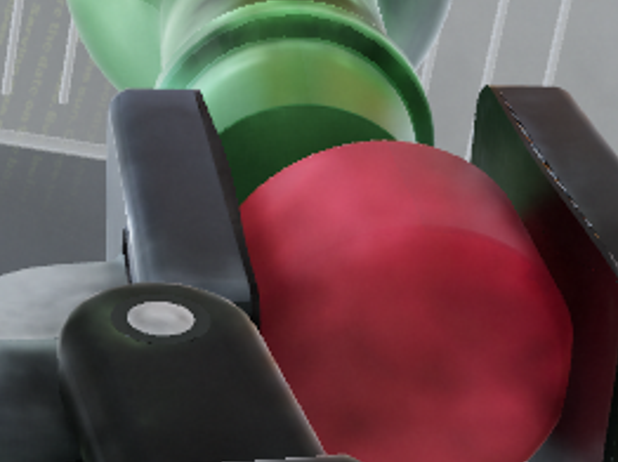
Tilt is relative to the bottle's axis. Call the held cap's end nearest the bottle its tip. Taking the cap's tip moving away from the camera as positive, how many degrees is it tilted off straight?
-9°
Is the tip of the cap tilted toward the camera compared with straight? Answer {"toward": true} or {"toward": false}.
{"toward": true}
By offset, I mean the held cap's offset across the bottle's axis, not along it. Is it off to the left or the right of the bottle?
right
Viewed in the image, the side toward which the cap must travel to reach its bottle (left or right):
Left
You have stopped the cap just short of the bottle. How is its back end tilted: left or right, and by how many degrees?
Right, 5°
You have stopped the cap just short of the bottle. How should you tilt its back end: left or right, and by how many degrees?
Left, 5°
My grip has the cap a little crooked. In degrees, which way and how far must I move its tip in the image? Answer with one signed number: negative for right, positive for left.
-5°
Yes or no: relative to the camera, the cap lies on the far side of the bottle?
No
